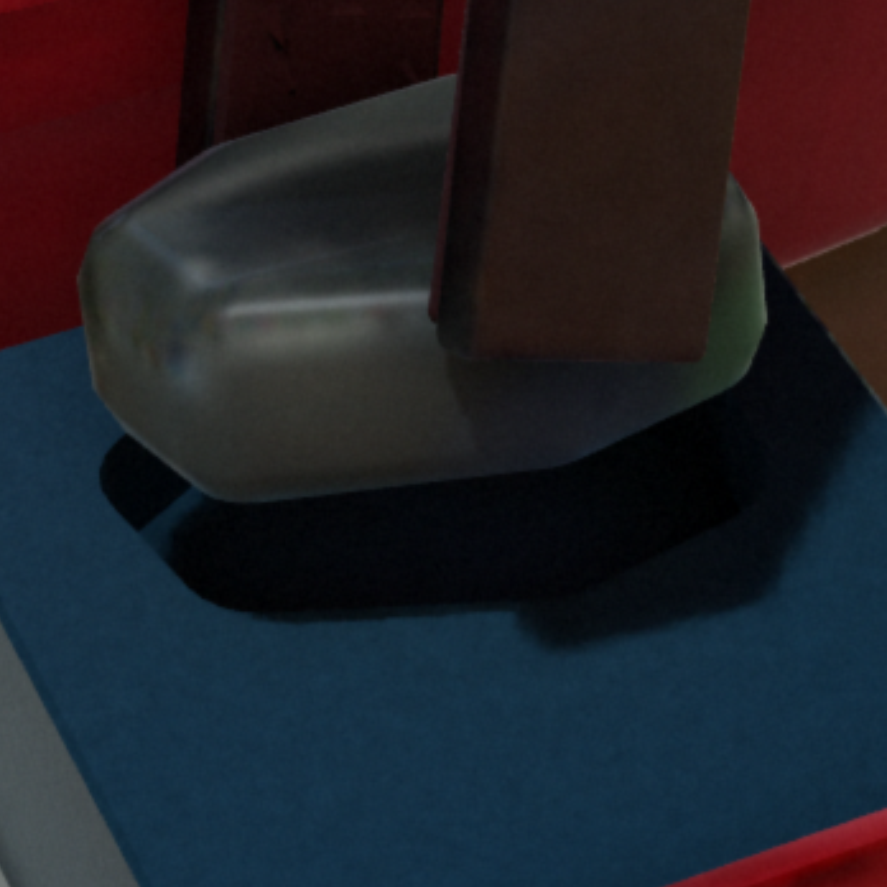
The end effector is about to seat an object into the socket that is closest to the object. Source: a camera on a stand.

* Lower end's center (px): (434, 395)
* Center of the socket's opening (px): (431, 458)
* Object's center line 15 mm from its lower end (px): (408, 211)
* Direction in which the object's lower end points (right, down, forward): [0.14, 0.85, 0.51]
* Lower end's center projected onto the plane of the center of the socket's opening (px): (439, 509)

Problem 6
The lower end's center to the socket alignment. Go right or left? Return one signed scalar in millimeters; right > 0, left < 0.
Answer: -0.4

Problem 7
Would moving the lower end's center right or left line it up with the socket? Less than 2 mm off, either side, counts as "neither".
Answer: neither

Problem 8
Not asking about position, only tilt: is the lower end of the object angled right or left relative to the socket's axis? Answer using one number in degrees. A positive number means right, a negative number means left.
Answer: 5

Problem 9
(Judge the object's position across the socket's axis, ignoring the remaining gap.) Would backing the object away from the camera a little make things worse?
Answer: No

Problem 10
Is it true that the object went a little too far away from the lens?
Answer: No

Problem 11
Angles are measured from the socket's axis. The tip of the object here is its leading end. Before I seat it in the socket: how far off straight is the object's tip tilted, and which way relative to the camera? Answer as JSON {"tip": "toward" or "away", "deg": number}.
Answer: {"tip": "toward", "deg": 10}

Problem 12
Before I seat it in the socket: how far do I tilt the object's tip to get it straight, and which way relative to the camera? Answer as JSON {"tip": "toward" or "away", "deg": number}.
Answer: {"tip": "away", "deg": 10}
